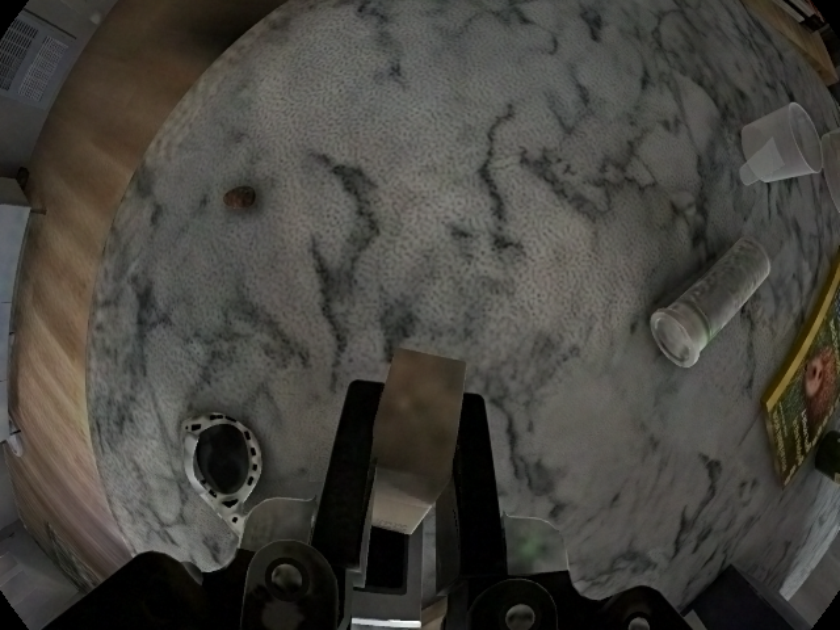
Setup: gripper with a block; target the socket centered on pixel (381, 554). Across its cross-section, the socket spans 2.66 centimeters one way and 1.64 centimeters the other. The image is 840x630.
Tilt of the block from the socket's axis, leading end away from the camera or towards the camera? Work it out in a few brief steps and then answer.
If it were straight, the block would be seen about 25° from end-on
It's seen about 12° from end-on
Its back end leans 25 - 12 = 13° towards the camera, so its leading end points away from the camera
Answer: Away
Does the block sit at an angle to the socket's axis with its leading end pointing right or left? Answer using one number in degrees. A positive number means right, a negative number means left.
-1
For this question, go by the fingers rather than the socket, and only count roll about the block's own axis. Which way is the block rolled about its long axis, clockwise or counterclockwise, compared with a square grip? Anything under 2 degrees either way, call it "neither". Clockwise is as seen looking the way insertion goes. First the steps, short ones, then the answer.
Across its leading end, its midline runs from (378, 494) to (418, 503)
Square in the fingers, that would run from (378, 497) to (418, 500)
So it's rolled about 8° clockwise
Answer: Clockwise
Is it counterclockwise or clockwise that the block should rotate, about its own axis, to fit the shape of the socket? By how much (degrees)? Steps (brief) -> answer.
Across its leading end, its midline runs from (378, 494) to (418, 503)
Matched to the socket, that would run from (378, 497) to (418, 500)
So it's rolled about 9° clockwise
Answer: 9 degrees counterclockwise
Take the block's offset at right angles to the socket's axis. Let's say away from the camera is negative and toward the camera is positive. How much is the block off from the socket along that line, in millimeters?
-16.5 mm
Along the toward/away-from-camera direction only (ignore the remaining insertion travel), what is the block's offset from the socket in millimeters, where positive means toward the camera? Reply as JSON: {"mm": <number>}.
{"mm": -16.5}
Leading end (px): (398, 499)
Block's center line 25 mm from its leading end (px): (400, 482)
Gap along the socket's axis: 14.7 mm
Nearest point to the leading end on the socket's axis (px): (378, 544)
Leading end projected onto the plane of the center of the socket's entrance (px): (400, 513)
